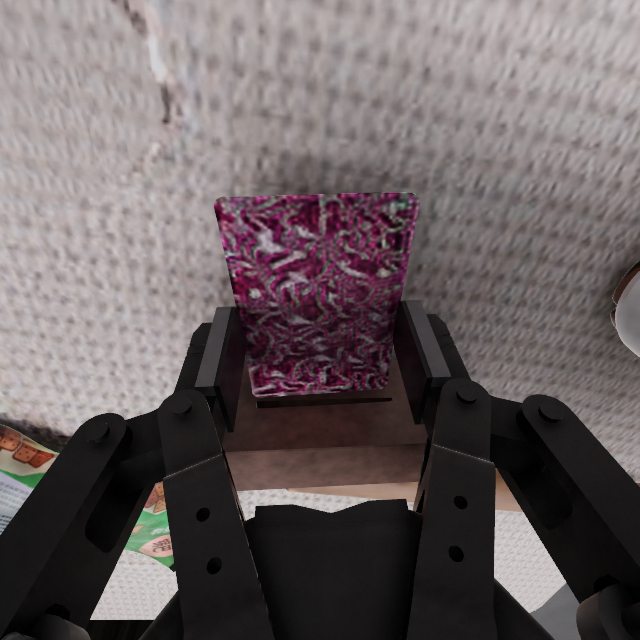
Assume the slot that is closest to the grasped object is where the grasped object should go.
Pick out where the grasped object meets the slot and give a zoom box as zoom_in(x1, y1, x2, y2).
zoom_in(90, 40, 470, 420)
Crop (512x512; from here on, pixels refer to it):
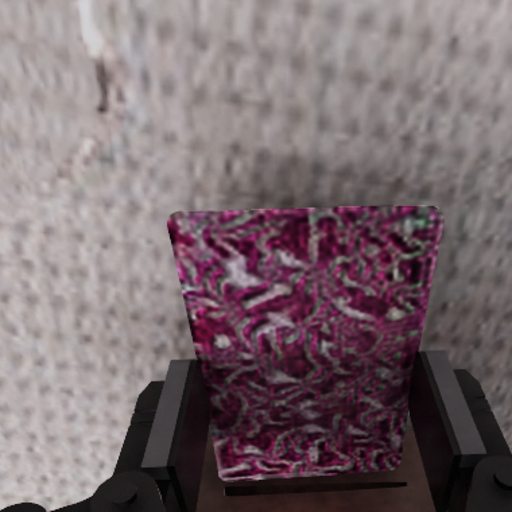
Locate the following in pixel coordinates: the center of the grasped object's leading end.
[310, 475]
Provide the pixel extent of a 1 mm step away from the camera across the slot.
2.3
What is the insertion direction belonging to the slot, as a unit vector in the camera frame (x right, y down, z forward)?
[-0.02, 0.84, 0.55]
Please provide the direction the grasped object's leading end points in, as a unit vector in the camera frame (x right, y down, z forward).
[0.01, 0.75, 0.66]
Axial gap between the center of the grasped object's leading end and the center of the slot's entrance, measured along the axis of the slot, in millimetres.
6 mm
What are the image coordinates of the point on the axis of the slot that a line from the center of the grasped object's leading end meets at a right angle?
[317, 475]
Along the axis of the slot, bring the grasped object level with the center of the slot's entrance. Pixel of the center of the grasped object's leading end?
[310, 488]
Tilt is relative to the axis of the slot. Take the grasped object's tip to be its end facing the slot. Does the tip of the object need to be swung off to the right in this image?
No.
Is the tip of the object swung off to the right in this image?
Yes.
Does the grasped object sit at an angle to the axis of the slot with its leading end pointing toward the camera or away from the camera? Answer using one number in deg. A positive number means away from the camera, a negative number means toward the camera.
8
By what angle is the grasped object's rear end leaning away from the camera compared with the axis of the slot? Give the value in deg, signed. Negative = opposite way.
-8
